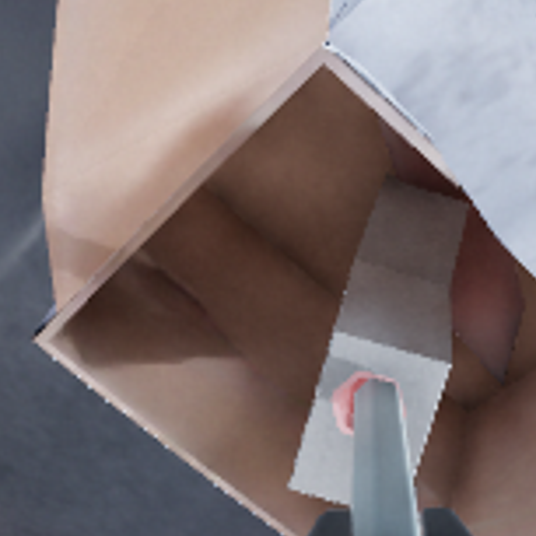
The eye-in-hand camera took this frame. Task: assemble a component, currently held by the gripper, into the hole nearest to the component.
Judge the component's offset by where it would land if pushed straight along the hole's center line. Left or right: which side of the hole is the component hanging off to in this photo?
right

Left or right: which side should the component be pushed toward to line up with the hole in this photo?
left

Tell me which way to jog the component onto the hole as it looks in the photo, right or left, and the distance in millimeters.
Left, 1.5 millimeters

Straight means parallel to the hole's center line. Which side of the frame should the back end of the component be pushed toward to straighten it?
Left

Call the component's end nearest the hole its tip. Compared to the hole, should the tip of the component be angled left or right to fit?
Right.

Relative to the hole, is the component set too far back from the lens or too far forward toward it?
Too far forward toward the lens, 2.1 mm.

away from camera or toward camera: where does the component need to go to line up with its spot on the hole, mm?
away from camera, 2.1 mm

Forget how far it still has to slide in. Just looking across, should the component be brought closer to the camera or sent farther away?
farther away

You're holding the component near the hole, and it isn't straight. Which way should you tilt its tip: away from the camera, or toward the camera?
toward
